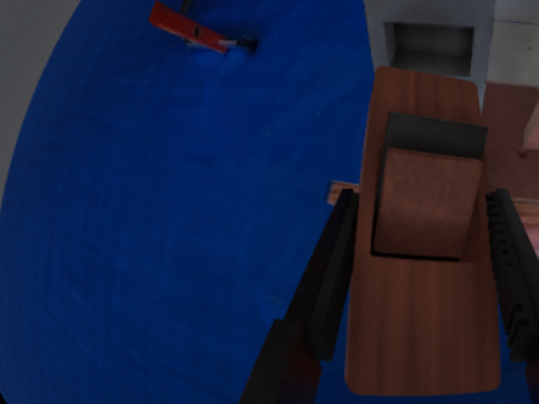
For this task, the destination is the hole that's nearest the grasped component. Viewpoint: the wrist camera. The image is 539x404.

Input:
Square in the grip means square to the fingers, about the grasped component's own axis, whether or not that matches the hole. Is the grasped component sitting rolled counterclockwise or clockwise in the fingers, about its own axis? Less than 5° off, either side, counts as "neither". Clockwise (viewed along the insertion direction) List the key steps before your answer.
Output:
Across its leading end, its midline runs from [371, 89] to [465, 104]
Square in the fingers, that would run from [371, 97] to [467, 96]
So it's rolled about 14° clockwise
So: Clockwise
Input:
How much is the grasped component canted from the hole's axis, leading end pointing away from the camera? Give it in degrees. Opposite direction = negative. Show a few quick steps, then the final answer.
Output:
If it were straight, the grasped component would be seen about 45° from end-on
It's seen about 48° from end-on
Its back end leans 48 - 45 = 3° away from the camera, so its leading end points towards the camera
So: -3
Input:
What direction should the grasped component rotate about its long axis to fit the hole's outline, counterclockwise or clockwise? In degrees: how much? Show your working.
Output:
Across its leading end, its midline runs from [371, 89] to [465, 104]
Matched to the hole, that would run from [372, 97] to [467, 96]
So it's rolled about 15° clockwise
So: 15° counterclockwise
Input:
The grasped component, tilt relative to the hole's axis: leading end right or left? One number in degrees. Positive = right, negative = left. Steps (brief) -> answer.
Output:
Leading end at [419, 96]
50 mm back along its center line: [418, 209]
If it were straight, that would be at [394, 203]
The difference has a component of 24.4 px right
At about 3.03 px/mm, that's 24.4 / 3.03 = 8.1 mm
Its back end leans asin(8.1 / 50) = 9° that way, so its leading end points left
So: -9
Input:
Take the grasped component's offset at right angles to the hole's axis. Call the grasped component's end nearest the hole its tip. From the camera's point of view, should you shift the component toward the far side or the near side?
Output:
The near side
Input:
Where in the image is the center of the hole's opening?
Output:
[428, 49]
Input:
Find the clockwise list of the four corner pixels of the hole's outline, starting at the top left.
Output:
[383, 21], [474, 27], [470, 77], [389, 70]
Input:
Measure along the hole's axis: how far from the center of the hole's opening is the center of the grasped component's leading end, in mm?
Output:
29.0 mm
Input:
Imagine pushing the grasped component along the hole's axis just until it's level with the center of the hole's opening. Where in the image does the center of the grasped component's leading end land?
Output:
[429, 55]
